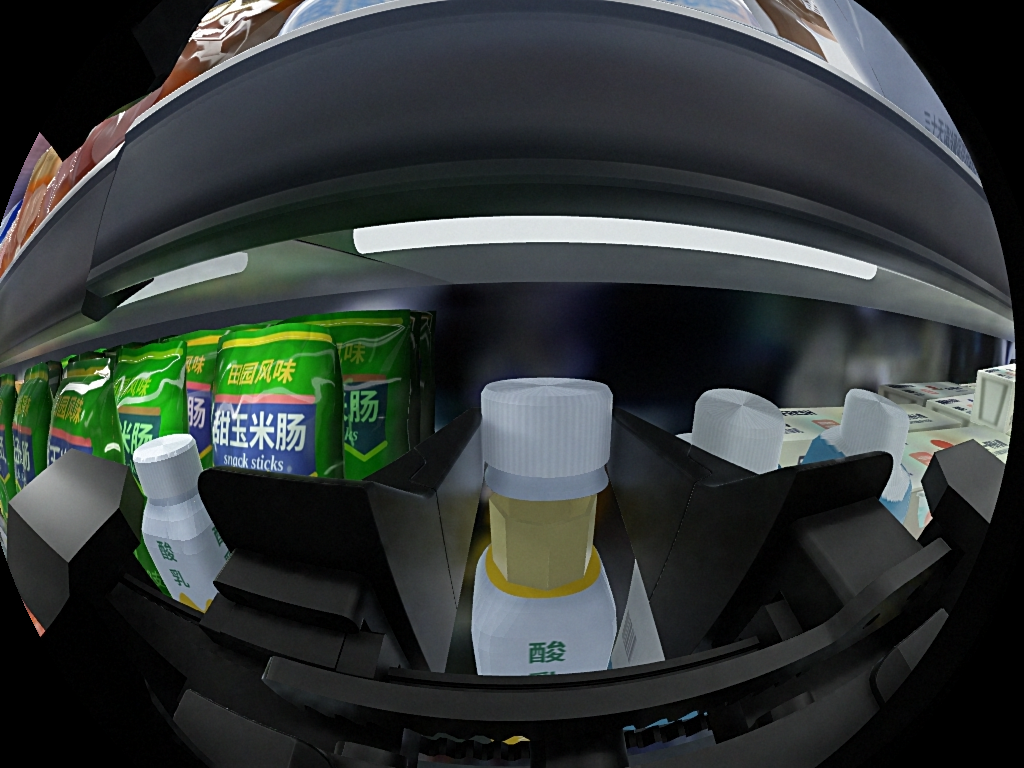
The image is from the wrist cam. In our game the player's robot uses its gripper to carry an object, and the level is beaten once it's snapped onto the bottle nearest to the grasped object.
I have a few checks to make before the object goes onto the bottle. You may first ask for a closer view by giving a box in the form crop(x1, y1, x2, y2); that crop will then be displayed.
crop(400, 330, 640, 570)
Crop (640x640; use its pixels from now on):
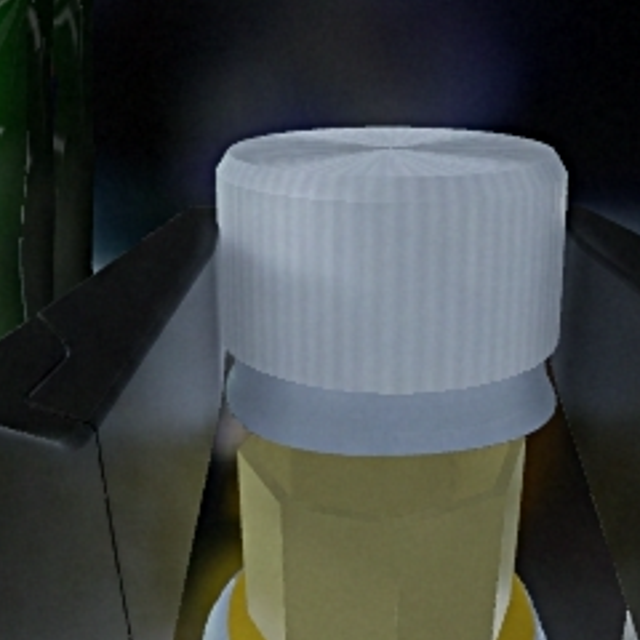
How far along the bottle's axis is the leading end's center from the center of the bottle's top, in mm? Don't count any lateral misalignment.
5 mm
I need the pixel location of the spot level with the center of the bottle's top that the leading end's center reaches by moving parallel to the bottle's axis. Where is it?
(388, 422)
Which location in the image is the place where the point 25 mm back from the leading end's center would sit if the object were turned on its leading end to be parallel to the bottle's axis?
(390, 164)
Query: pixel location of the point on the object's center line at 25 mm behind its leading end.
(391, 161)
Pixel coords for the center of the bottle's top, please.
(383, 446)
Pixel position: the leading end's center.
(388, 383)
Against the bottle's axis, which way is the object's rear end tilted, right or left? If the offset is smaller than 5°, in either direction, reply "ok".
ok
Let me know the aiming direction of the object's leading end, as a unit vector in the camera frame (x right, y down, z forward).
[0.01, 0.99, 0.14]
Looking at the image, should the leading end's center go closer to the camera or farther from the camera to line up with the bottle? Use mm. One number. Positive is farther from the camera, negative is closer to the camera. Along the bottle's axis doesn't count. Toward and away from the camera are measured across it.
-5
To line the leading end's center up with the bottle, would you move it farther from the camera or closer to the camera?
Closer
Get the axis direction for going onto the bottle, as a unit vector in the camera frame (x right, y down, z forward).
[0.02, 0.98, 0.21]
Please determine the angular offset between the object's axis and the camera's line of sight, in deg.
68°
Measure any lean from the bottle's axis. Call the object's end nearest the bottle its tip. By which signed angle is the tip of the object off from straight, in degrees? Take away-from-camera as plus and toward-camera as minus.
-4°
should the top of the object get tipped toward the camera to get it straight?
yes
